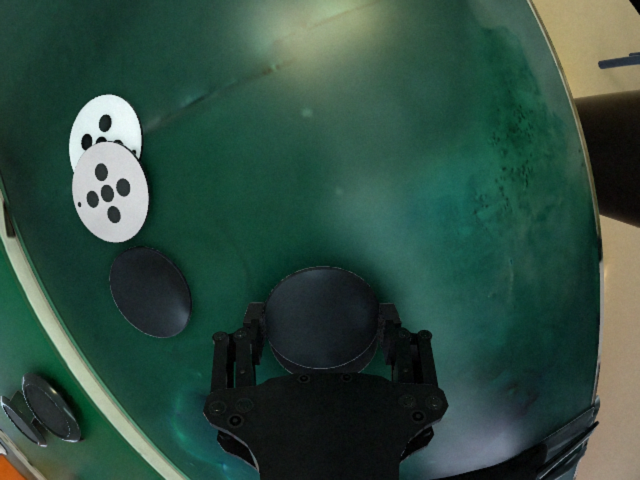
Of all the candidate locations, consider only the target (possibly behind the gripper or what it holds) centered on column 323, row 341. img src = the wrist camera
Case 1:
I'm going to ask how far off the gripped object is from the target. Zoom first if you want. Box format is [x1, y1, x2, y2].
[180, 180, 450, 450]
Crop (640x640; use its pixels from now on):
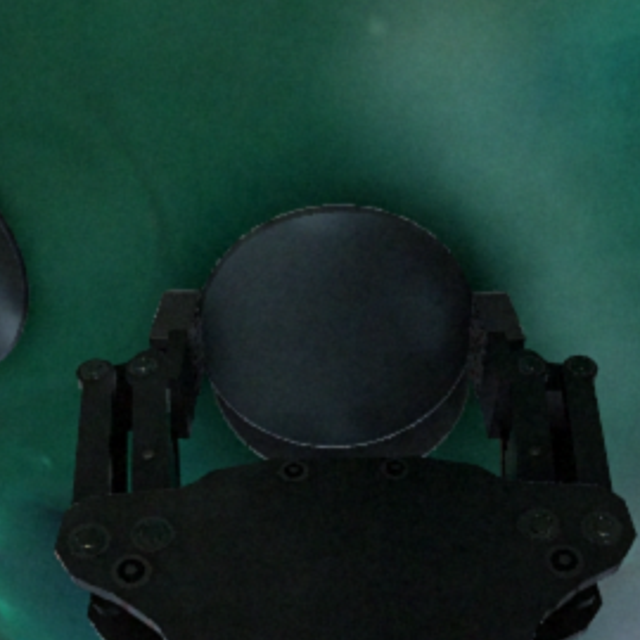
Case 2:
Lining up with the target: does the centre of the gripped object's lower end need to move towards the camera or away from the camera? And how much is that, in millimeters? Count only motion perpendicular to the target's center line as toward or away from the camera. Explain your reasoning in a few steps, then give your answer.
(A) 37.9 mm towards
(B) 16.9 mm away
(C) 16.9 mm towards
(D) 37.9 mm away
Leading end at (336, 332), target at (340, 383)
Gap along the axis ≈ 4.5 mm
Pushed straight on, it lands at (337, 323)
Its miss has a component of 60.4 px towards the camera
Scale that way ≈ 3.57 px/mm
Offset = 60.4 / 3.57 = 16.9 mm
=> B
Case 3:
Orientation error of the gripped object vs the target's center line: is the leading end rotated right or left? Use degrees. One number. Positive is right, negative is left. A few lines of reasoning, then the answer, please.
Leading end at (336, 332)
10 mm back along its center line: (338, 356)
If it were straight, that would be at (334, 355)
The difference has a component of 4.1 px right
At about 4.66 px/mm, that's 4.1 / 4.66 = 0.9 mm
Its back end leans asin(0.9 / 10) = 5° that way, so its leading end points left
=> -5
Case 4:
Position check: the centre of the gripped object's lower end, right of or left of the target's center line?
left
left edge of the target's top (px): (209, 372)
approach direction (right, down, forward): [0.05, -0.26, 0.96]
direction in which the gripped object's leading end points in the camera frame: [-0.04, -0.29, 0.96]
